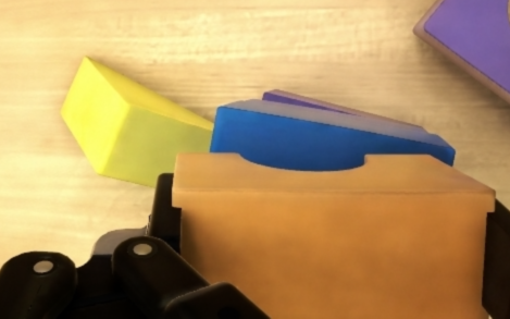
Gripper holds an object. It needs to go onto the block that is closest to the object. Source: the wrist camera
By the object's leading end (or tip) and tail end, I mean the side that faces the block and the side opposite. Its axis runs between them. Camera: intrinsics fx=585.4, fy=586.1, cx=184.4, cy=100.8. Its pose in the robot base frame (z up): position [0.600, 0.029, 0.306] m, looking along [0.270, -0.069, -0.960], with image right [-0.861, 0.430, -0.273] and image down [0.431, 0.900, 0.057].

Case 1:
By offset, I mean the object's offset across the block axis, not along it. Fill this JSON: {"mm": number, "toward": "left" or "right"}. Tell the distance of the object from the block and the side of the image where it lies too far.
{"mm": 1.6, "toward": "left"}
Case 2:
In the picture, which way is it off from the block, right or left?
left
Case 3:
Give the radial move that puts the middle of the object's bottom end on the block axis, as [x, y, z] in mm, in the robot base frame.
[3.8, 11.0, 0.0]
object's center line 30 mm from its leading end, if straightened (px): x=291, y=242
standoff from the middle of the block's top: 16.6 mm
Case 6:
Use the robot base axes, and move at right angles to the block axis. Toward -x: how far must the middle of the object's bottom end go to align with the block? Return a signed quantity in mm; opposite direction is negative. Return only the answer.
-3.8
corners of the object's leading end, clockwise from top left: x=176, y=152, x=430, y=153, x=422, y=273, x=176, y=271
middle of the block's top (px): x=309, y=236
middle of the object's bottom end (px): x=301, y=213
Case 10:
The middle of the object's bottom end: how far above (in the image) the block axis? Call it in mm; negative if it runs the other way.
+11.6
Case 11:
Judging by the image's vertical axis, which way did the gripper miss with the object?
Up
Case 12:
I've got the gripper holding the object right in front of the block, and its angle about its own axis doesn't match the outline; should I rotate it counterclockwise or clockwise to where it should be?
Rotate it 8° clockwise.
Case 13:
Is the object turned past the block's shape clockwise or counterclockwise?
counterclockwise
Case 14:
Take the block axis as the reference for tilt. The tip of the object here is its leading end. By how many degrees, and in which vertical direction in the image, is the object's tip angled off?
5° up
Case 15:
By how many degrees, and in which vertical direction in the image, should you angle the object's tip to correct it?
5° down
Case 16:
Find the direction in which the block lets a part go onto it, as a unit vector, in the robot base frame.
[0.00, 0.00, -1.00]
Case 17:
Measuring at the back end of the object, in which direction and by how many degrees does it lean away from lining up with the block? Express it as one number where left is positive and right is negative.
-15°
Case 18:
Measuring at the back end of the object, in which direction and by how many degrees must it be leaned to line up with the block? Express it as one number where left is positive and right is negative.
+15°
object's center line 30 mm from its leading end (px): x=323, y=253
